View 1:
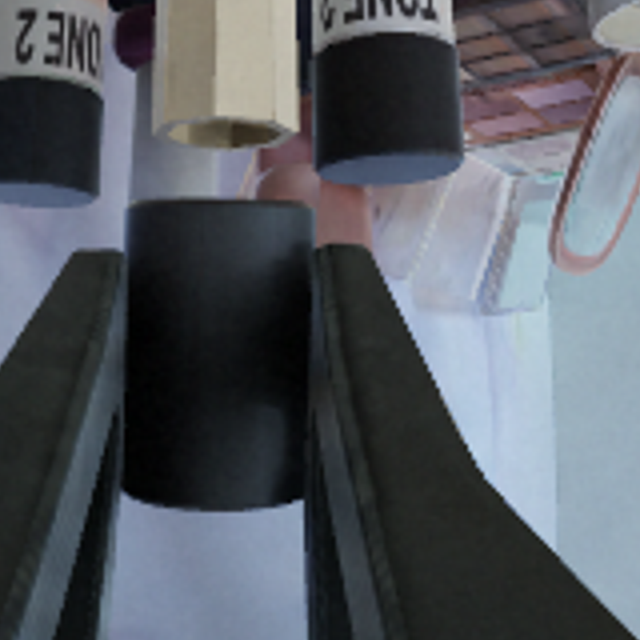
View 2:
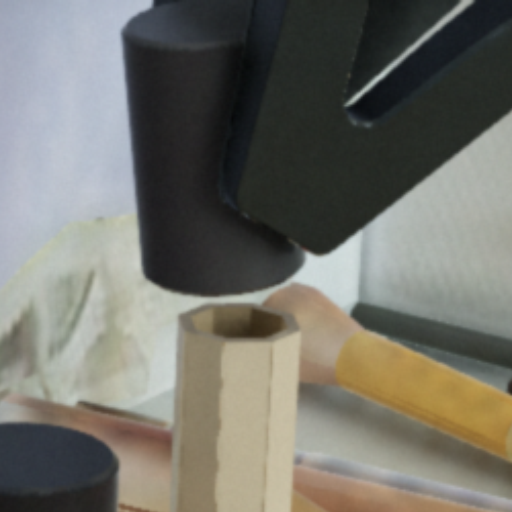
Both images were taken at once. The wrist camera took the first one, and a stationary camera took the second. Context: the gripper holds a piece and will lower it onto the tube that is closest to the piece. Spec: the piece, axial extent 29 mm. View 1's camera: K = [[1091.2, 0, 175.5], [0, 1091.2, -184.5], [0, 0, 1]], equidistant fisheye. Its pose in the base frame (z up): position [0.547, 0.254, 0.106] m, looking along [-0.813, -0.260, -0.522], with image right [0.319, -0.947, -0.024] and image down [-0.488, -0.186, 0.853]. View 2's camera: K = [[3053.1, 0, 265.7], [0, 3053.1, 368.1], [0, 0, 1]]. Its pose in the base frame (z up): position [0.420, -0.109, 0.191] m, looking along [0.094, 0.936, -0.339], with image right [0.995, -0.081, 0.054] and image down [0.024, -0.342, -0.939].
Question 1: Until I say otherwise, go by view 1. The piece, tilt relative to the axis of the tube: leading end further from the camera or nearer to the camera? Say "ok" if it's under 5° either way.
nearer

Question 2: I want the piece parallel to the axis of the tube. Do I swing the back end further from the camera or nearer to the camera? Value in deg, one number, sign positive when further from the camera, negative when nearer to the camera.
-8

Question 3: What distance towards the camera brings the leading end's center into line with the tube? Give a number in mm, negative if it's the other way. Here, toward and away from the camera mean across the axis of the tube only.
2

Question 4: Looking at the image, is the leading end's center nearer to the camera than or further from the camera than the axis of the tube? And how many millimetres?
further, 2 mm

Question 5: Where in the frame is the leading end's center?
(220, 203)

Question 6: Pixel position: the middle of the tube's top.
(225, 135)

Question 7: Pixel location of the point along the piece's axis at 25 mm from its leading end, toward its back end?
(215, 454)

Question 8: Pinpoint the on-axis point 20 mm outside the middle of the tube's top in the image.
(222, 338)

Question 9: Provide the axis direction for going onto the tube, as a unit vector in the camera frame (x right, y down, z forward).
[0.02, -0.85, 0.52]

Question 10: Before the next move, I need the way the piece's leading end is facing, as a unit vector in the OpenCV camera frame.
[0.02, -0.91, 0.40]

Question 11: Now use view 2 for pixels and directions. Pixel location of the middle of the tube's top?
(239, 322)

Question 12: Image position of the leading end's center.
(224, 268)

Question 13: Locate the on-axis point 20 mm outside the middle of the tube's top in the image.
(248, 152)

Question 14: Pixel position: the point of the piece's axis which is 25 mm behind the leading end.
(208, 55)

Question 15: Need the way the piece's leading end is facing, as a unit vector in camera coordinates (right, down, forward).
[0.07, 0.92, 0.39]

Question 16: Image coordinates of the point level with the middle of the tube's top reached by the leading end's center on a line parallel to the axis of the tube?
(221, 323)

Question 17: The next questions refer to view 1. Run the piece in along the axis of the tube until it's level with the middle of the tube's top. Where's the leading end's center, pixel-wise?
(221, 140)

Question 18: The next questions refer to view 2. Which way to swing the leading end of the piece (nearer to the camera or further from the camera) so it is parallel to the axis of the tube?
nearer

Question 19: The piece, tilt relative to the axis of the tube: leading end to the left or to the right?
right

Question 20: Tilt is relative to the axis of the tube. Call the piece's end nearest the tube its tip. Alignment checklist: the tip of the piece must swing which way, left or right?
left
